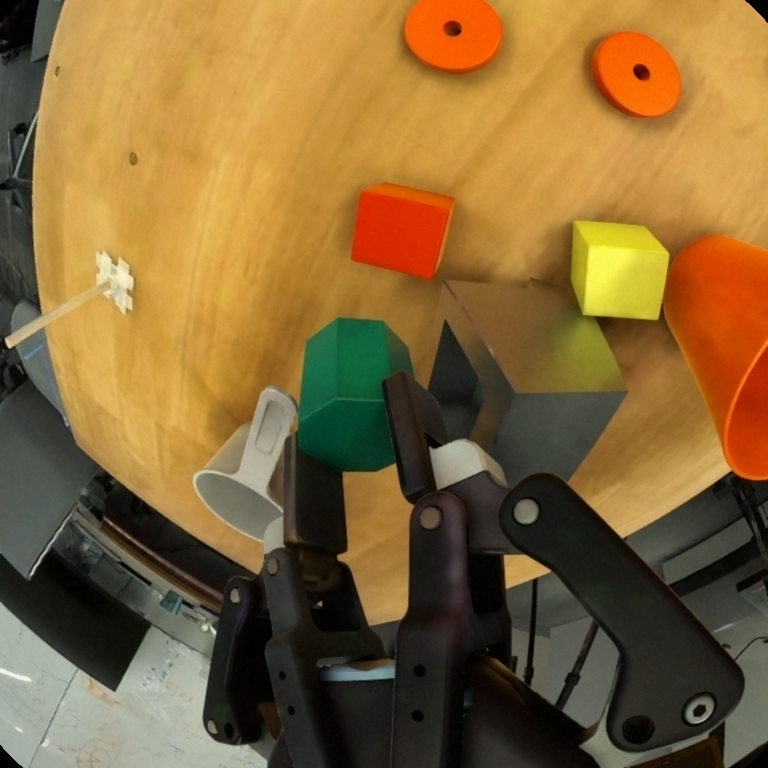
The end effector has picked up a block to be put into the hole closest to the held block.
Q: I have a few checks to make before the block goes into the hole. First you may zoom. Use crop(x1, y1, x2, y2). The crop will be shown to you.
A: crop(290, 250, 560, 520)
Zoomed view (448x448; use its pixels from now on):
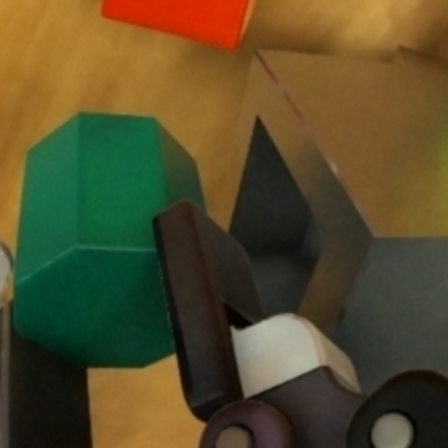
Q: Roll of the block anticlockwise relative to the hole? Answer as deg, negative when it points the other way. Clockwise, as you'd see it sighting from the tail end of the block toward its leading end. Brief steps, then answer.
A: Across its leading end, its midline runs from [189, 185] to [214, 318]
Matched to the hole, that would run from [188, 191] to [216, 312]
So it's rolled about 5° clockwise
Answer: -5
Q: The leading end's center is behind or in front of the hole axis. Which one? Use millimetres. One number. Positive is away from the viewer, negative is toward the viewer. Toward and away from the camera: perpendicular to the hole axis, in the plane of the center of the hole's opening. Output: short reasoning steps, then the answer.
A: Leading end at [200, 245], hole at [263, 247]
Gap along the axis ≈ 13.1 mm
Pushed straight in, it lands at [259, 244]
Its miss has a component of 3.4 px away from the viewer
Scale that way ≈ 1.68 px/mm
Offset = 3.4 / 1.68 = 2.0 mm
Answer: +2.0
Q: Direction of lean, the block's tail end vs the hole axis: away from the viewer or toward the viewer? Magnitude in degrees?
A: Away, 1°
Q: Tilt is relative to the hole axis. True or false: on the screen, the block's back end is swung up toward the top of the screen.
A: True
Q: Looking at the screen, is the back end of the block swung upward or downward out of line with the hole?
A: upward
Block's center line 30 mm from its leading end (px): [55, 238]
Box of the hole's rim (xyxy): [222, 112, 326, 386]
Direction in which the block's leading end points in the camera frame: [0.98, 0.05, 0.17]
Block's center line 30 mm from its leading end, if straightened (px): [55, 246]
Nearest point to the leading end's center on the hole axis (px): [203, 248]
